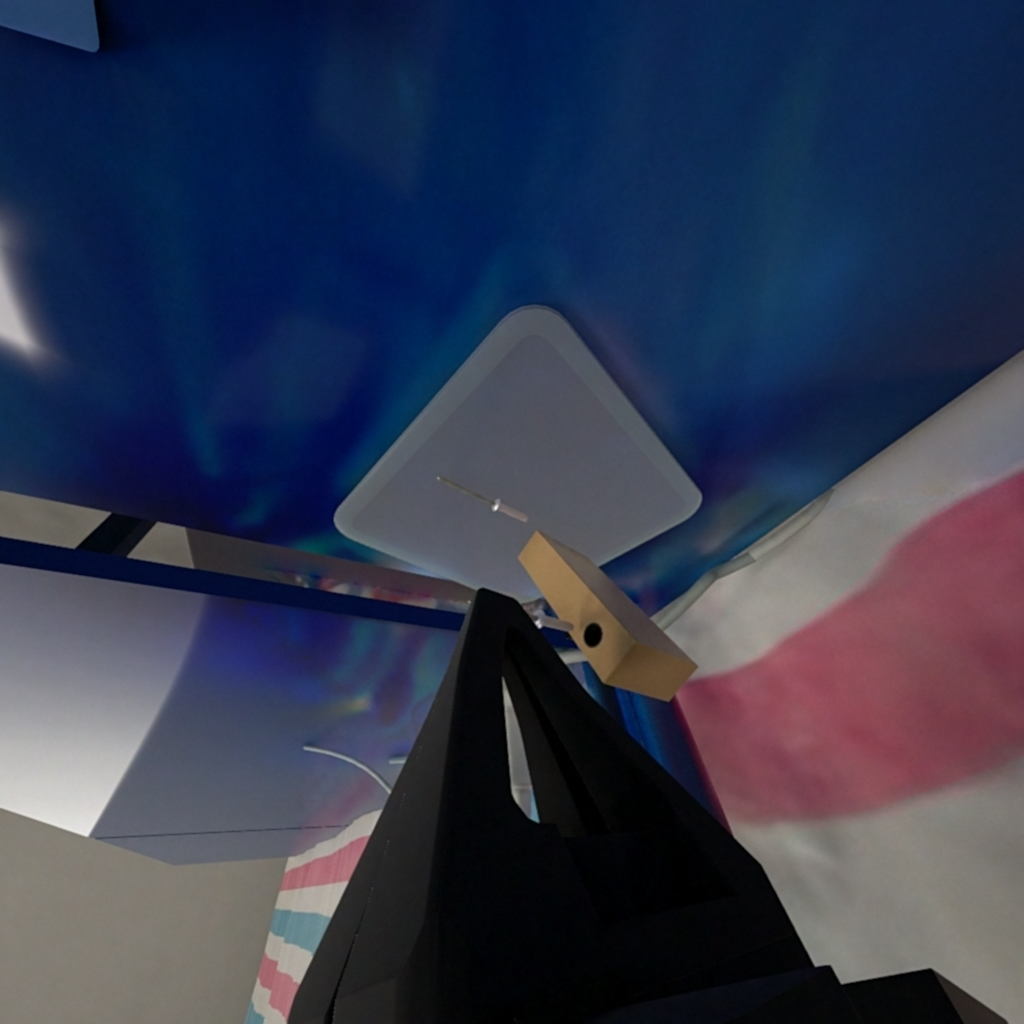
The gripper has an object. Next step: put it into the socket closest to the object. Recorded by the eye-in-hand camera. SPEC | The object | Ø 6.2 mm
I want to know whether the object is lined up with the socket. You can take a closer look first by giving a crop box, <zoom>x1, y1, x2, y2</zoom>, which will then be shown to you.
<zoom>510, 580, 610, 680</zoom>
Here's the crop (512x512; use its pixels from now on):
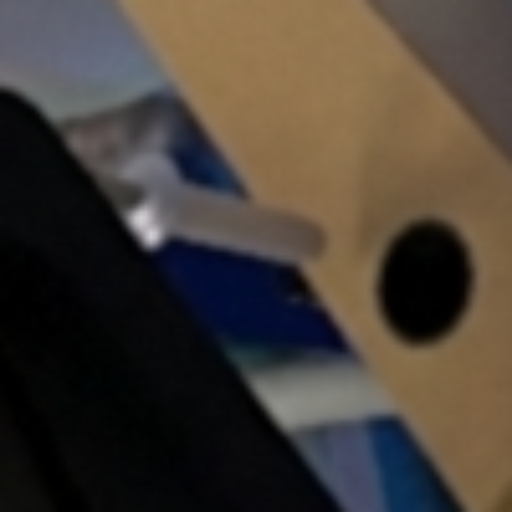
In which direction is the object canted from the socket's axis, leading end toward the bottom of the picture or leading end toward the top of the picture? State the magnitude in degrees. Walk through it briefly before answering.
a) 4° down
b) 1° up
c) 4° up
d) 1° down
Leading end at [317, 243]
10 mm back along its center line: [223, 219]
If it were straight, that would be at [218, 206]
The difference has a component of 11.1 px toward the bottom of the picture
At about 15.09 px/mm, that's 11.1 / 15.09 = 0.7 mm
Its rear end leans asin(0.7 / 10) = 4° that way, so its leading end points toward the top of the picture
Answer: c
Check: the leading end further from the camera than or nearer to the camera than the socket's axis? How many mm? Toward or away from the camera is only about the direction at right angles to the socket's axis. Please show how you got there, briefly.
Leading end at [317, 243], socket at [423, 281]
Gap along the axis ≈ 3.2 mm
Pushed straight in, it lands at [347, 255]
Its miss has a component of 80.8 px further from the camera
Scale that way ≈ 10.96 px/mm
Offset = 80.8 / 10.96 = 7.4 mm
Answer: further, 7.4 mm
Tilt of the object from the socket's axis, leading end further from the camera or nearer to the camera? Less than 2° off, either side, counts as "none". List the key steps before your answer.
If it were straight, the object would be seen about 44° from end-on
It's seen about 40° from end-on
Its rear end leans 44 - 40 = 4° nearer to the camera, so its leading end points further from the camera
Answer: further
